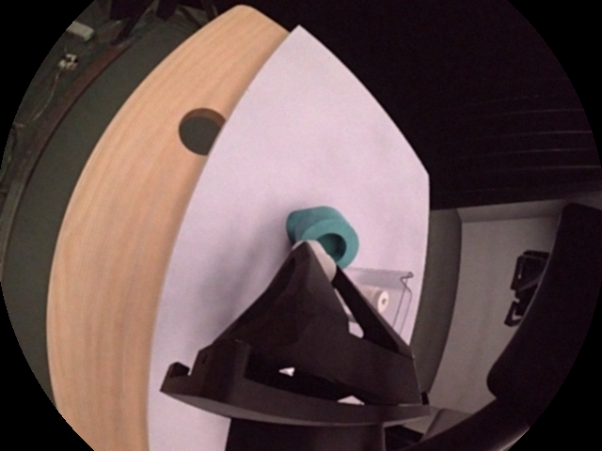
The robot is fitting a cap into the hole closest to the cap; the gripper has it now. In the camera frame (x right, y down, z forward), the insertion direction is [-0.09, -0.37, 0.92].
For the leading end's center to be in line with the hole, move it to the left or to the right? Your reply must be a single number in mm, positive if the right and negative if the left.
17
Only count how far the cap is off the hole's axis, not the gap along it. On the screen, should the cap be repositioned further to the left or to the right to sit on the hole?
It should be repositioned further to the right.
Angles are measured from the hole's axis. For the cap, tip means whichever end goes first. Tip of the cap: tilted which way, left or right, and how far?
5° to the left
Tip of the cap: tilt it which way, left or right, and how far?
5° to the right
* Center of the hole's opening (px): (329, 249)
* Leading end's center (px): (307, 254)
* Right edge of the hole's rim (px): (346, 243)
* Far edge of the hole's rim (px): (333, 263)
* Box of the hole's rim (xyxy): [311, 232, 346, 264]
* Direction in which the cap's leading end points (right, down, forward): [-0.16, -0.30, 0.94]
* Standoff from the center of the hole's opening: 4 mm
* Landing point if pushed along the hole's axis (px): (306, 252)
